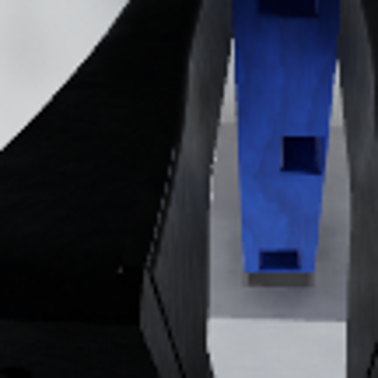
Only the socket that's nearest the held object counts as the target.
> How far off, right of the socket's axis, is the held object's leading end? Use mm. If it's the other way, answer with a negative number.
0.0
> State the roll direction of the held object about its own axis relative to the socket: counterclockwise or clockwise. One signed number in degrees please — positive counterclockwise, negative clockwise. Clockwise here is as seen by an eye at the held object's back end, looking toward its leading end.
2.9
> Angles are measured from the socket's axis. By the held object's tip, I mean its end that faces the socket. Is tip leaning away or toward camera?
toward
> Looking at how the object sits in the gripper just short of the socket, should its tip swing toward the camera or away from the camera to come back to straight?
Its tip should swing 4.7° away from the camera.
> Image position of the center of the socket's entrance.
(278, 261)
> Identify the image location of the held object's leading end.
(278, 250)
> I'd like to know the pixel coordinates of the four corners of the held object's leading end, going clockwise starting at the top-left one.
(243, 228), (312, 227), (314, 273), (243, 273)
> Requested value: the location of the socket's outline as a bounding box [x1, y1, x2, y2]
[241, 236, 314, 288]
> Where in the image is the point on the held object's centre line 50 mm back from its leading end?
(282, 109)
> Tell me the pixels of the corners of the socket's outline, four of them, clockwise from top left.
(244, 236), (314, 238), (313, 288), (241, 285)
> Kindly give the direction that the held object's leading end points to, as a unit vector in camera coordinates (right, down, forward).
[-0.04, 0.53, 0.85]
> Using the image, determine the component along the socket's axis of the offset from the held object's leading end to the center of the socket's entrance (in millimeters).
7.4 mm
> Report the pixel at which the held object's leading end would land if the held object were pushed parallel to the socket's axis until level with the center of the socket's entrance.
(278, 264)
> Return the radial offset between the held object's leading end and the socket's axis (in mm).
0.6 mm
